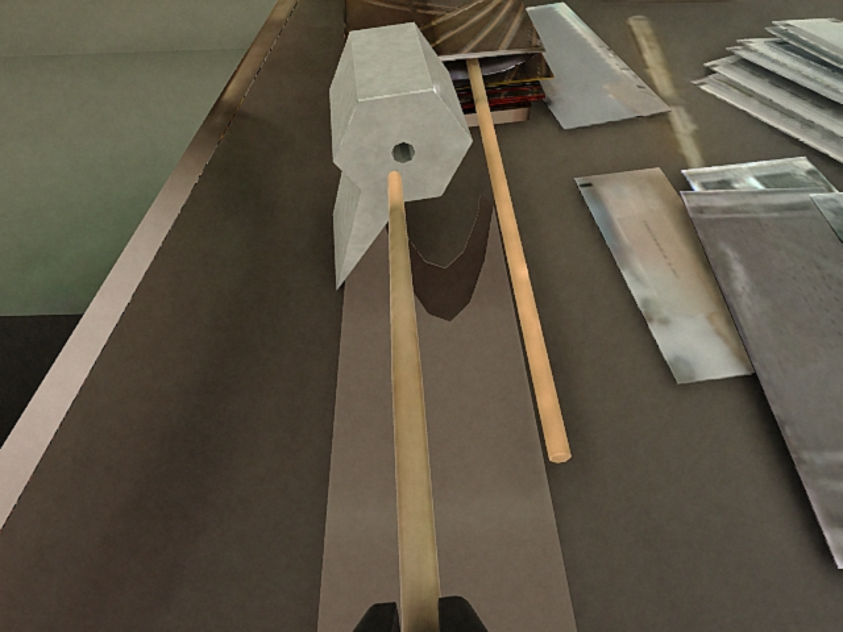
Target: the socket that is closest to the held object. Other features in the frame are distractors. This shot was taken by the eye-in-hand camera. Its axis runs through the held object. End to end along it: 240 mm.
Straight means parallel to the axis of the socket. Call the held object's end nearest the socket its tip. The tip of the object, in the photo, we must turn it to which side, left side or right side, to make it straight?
left

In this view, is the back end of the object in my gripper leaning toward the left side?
Yes
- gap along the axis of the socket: 16.0 mm
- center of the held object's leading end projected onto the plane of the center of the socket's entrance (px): (388, 138)
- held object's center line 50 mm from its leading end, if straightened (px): (421, 334)
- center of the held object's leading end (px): (394, 174)
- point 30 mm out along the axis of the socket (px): (417, 225)
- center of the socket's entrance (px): (403, 152)

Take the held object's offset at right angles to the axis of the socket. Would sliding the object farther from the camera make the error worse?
No

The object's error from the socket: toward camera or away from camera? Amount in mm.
Toward camera, 5.1 mm.
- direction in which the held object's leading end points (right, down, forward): [-0.07, -0.75, 0.66]

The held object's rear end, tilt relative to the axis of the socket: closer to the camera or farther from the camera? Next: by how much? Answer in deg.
closer, 0.6°

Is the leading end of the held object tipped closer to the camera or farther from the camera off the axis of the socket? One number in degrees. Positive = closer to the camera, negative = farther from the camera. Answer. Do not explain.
-0.6
